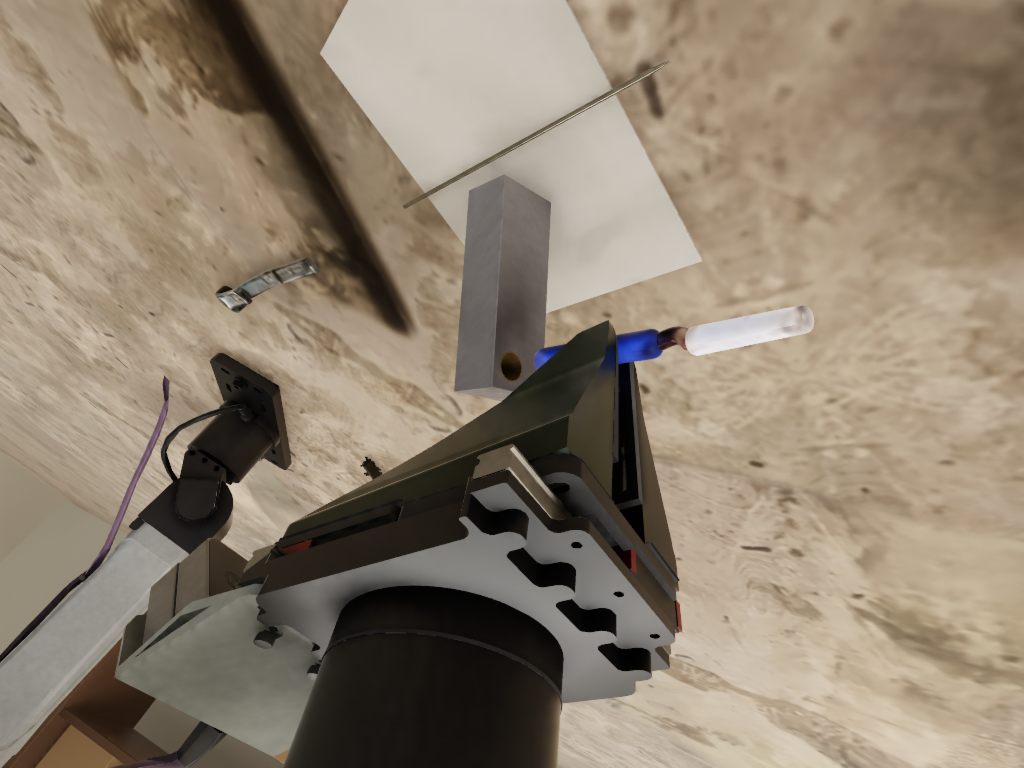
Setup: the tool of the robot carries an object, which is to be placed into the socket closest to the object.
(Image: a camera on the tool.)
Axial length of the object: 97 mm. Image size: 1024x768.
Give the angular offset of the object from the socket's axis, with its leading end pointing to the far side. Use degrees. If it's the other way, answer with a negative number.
0
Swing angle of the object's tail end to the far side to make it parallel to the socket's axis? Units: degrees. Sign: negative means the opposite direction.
0
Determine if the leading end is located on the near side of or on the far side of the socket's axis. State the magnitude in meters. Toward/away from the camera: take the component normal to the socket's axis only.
0.0027 m to the far side
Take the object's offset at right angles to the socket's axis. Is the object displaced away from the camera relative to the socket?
Yes
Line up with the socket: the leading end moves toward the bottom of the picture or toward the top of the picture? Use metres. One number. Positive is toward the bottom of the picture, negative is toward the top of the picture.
0.0002
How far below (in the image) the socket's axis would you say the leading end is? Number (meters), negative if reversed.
-0.0002
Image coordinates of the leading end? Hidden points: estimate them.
(538, 362)
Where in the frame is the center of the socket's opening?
(511, 366)
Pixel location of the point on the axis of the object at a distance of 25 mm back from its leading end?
(592, 352)
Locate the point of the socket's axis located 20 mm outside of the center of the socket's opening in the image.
(550, 360)
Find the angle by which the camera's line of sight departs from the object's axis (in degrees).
50
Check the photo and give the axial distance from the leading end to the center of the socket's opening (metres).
0.0120
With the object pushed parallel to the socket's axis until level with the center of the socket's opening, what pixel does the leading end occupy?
(516, 365)
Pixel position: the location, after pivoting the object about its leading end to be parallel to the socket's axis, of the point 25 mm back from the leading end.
(592, 354)
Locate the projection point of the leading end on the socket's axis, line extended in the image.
(534, 363)
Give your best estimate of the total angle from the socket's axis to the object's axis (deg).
1
